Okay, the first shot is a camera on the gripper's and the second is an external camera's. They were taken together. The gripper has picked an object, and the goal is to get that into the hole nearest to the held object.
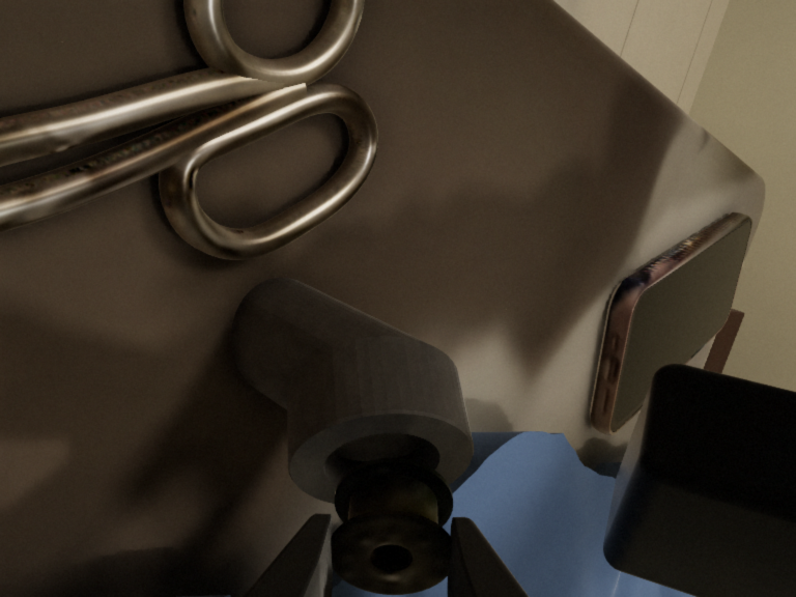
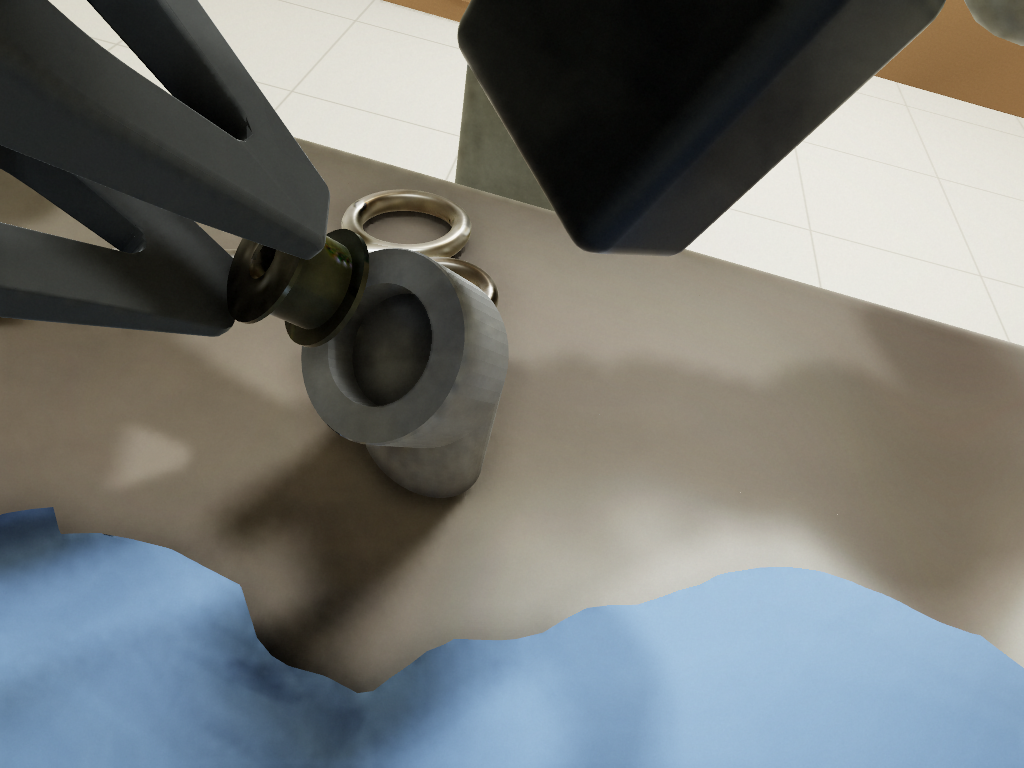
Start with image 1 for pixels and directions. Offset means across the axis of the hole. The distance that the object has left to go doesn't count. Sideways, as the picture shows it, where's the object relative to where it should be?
Too far right
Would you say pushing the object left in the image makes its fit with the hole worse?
No
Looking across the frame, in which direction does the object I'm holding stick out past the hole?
To the right.
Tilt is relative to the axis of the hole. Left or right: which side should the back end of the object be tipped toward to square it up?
Right
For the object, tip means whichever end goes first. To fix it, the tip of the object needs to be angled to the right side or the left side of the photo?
It needs to be angled to the left side.
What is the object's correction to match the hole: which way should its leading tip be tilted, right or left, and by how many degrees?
Left, 7 degrees
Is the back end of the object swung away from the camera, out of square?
No
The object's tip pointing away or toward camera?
away
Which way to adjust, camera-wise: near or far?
Far.
